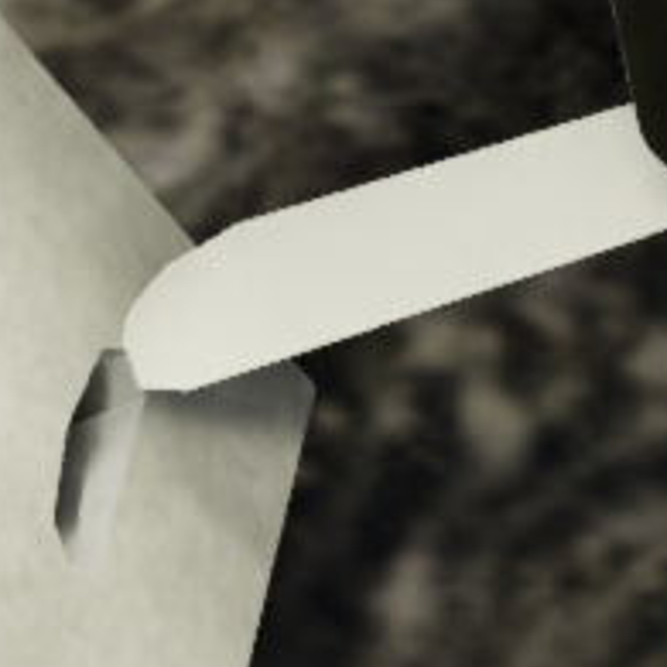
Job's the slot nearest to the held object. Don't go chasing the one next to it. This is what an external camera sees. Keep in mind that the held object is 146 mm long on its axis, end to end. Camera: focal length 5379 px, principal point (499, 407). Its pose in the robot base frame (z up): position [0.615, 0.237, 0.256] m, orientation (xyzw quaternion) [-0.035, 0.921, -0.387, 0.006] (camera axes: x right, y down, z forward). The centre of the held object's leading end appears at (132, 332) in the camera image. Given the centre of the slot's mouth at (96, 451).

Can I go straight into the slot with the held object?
Not yet. Swing the held object's rear end 3° up in the image and 2° toward the camera, pivoting on its leading end. Move the held object 5 mm down in the image and 7 mm toward the camera. Then push it straight in.
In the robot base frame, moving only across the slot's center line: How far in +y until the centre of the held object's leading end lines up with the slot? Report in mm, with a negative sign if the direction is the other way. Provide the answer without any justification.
9
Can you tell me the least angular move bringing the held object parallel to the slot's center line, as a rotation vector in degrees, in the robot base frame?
[0, 4, 0]
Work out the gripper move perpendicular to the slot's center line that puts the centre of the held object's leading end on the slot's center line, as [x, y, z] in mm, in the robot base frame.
[0.5, 8.8, -0.1]
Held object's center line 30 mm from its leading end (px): (618, 166)
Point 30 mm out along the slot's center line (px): (572, 264)
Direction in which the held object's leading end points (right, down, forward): [-0.86, 0.28, 0.43]
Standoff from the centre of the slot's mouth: 0 mm
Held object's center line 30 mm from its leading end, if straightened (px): (599, 143)
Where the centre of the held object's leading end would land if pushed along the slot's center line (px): (125, 334)
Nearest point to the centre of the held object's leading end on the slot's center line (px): (102, 448)
